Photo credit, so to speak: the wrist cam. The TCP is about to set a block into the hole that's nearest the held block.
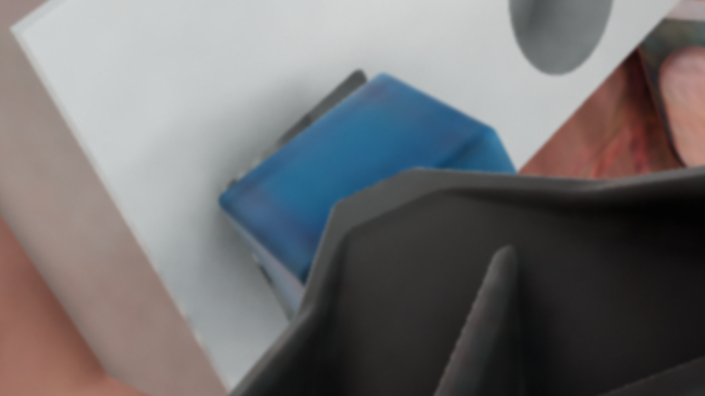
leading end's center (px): [348, 209]
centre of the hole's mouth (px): [332, 209]
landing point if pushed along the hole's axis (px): [321, 202]

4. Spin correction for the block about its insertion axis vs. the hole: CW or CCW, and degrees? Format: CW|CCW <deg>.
CW 6

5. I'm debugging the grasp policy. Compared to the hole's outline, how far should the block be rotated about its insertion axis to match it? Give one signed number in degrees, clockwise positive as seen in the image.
6°

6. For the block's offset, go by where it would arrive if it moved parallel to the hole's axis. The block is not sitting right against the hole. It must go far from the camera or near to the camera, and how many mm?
Far from the camera, by 2.7 mm.

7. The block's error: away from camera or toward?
Toward the camera.

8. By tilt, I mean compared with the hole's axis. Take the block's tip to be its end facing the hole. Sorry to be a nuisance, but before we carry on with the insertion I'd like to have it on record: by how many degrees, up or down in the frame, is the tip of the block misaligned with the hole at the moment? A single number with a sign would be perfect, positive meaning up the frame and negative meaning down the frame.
+13°

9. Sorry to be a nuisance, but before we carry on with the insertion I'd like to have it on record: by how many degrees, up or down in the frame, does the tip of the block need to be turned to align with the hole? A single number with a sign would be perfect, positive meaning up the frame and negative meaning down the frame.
-13°
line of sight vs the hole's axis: 45°
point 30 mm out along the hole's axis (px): [481, 246]

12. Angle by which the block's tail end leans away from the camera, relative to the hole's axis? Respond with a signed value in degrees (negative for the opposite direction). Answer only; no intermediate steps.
-15

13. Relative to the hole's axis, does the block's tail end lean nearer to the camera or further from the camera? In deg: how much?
15° nearer
